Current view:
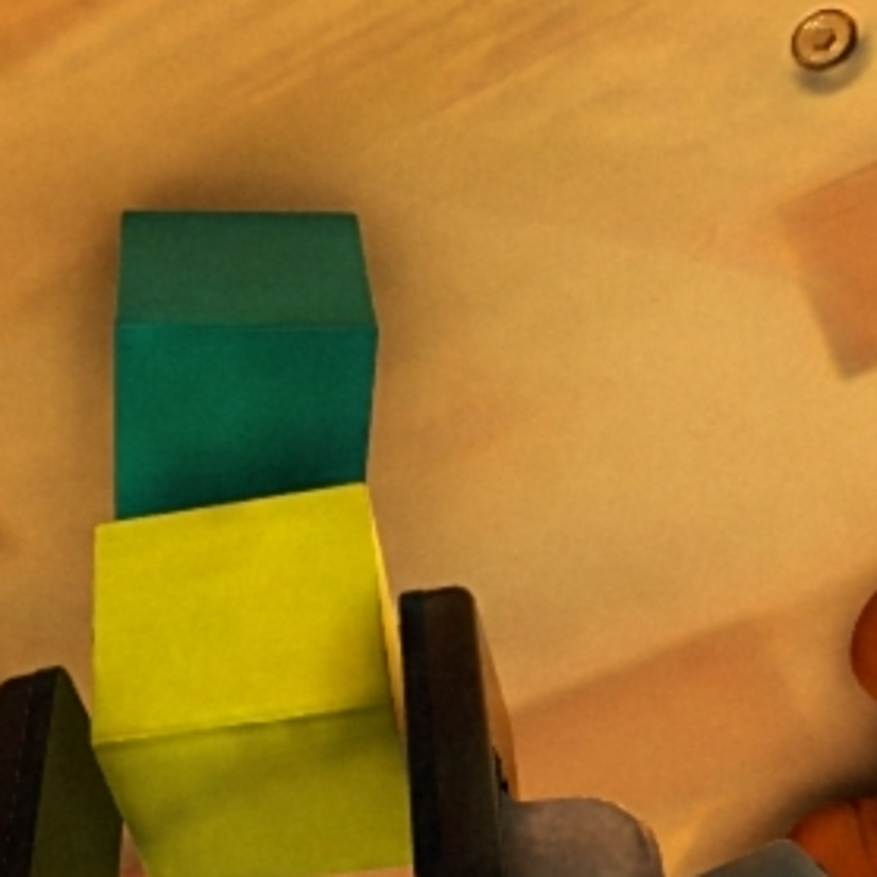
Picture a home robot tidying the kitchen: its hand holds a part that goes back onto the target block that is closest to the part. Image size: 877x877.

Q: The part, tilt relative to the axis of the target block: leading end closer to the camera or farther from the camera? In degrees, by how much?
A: 12 degrees closer

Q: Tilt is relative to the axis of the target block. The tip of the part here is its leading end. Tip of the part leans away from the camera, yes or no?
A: No

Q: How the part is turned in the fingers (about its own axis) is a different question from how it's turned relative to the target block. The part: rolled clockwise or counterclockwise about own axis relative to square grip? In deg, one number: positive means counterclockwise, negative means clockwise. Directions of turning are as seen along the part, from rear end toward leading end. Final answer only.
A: -5

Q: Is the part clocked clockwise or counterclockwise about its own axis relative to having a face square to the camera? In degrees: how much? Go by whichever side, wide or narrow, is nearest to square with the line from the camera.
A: 8 degrees counterclockwise

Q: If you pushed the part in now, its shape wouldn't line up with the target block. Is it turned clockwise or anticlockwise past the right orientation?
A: It's turned anticlockwise past it.

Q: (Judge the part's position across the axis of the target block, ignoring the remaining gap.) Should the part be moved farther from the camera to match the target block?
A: No
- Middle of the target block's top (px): (242, 437)
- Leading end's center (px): (253, 587)
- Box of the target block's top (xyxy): [112, 322, 381, 544]
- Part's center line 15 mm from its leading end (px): (259, 696)
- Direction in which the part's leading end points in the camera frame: [-0.01, -0.71, 0.71]
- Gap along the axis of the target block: 13.1 mm
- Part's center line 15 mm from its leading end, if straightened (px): (258, 676)
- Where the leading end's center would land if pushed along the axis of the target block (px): (249, 519)
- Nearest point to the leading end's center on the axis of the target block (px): (245, 503)
